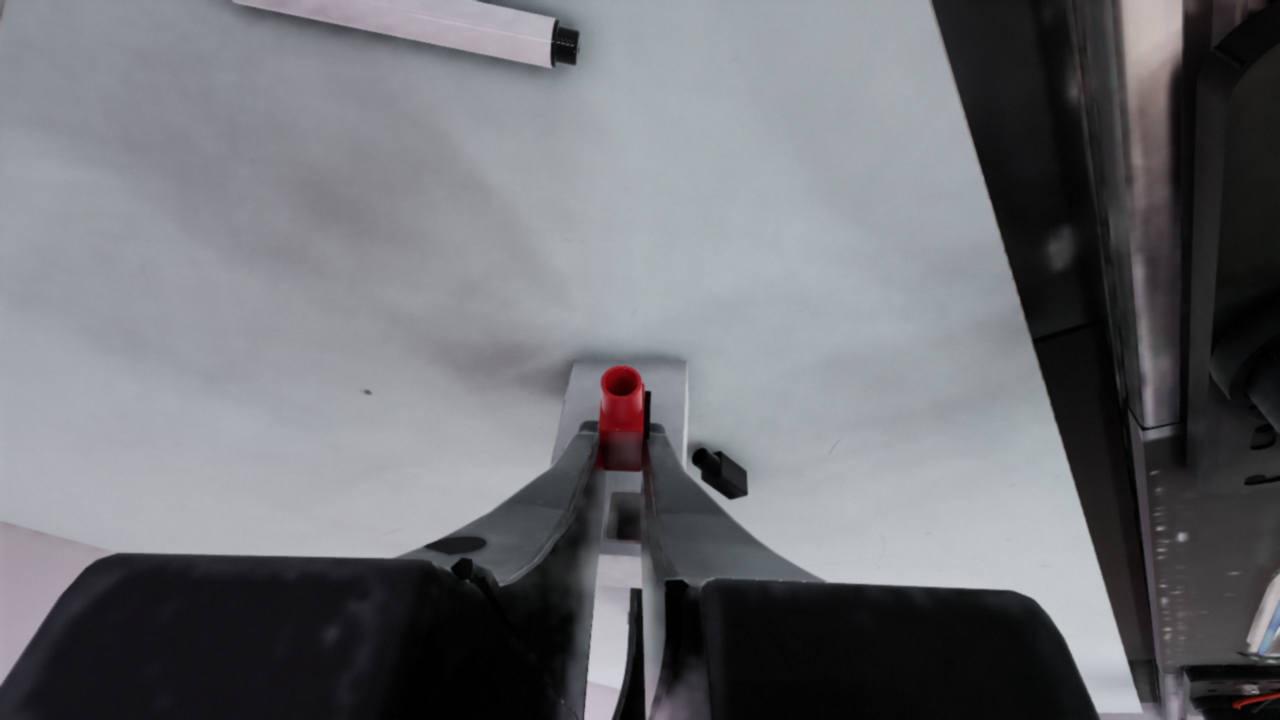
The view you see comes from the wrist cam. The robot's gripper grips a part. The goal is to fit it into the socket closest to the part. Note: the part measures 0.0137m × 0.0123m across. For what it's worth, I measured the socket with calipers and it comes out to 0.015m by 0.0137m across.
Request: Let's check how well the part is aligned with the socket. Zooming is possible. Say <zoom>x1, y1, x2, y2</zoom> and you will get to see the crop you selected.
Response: <zoom>500, 320, 810, 630</zoom>
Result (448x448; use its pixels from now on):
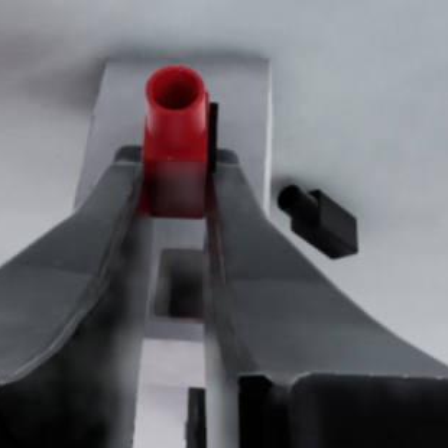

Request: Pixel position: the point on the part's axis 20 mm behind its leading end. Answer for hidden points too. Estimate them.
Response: (181, 132)

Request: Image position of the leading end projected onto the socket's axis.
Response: (174, 223)

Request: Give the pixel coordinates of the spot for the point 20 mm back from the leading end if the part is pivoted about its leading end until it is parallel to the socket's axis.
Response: (170, 125)

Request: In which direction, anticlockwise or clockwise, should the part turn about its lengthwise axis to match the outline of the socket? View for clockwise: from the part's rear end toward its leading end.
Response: Clockwise

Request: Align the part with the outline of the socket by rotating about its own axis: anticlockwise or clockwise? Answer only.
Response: Clockwise

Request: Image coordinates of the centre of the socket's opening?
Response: (189, 282)

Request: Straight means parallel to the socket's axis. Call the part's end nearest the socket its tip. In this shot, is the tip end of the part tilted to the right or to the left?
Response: It's tilted to the left.

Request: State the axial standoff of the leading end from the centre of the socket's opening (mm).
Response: 26.5

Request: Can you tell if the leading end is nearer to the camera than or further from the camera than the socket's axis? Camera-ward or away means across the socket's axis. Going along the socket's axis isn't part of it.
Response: Further

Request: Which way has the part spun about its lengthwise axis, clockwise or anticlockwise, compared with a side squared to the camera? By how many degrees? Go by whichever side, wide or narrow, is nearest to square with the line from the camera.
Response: 5° clockwise

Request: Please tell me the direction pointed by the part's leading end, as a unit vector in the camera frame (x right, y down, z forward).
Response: [-0.01, 0.58, 0.81]

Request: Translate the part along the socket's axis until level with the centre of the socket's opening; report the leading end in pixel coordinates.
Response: (196, 247)

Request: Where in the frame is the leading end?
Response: (183, 185)

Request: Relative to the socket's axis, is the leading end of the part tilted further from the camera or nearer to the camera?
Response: Further

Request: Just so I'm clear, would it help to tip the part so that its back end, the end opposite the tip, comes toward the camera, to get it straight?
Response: No
